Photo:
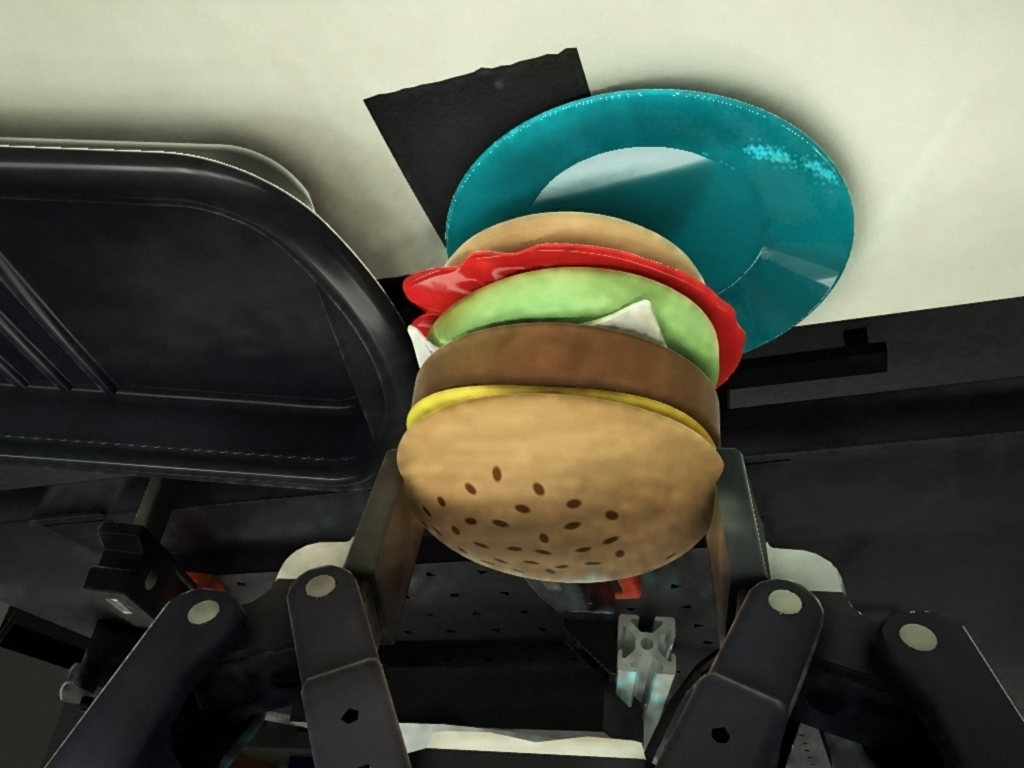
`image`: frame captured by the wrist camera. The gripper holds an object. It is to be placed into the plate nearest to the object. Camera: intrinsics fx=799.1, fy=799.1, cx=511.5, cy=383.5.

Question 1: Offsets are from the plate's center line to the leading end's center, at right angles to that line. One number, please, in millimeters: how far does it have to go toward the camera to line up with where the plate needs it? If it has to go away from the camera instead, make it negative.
-2 mm
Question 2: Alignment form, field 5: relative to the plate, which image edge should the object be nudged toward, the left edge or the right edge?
Right edge
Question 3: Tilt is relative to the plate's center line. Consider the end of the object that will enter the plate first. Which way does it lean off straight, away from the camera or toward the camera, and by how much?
Toward the camera, 5°
